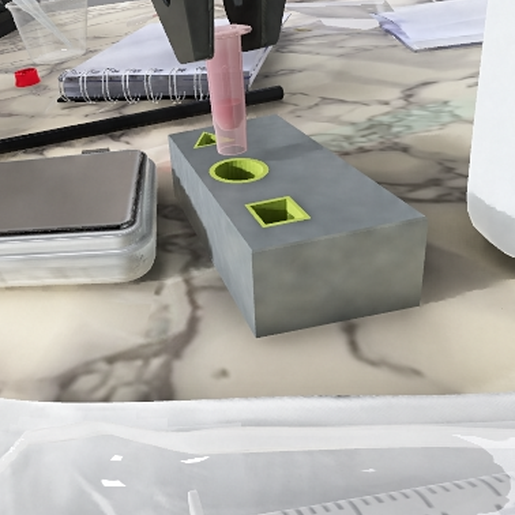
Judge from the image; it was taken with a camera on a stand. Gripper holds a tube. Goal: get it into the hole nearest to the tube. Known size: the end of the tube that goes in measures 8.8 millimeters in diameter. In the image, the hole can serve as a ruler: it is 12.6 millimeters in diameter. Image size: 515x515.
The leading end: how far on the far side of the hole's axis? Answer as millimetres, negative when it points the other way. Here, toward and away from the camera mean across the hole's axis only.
+3

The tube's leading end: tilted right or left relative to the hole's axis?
Right

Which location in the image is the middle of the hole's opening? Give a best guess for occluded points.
[238, 169]

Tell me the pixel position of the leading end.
[232, 149]

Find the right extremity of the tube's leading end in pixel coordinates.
[247, 148]

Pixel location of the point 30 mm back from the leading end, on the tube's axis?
[221, 39]

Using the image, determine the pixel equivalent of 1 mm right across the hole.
3.9

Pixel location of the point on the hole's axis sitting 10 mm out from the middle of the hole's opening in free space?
[236, 135]

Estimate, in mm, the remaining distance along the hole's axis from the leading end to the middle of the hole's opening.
5 mm

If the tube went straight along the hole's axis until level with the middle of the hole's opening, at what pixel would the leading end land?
[233, 165]

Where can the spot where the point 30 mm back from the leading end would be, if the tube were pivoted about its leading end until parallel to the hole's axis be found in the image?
[225, 40]

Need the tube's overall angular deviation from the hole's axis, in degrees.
4°
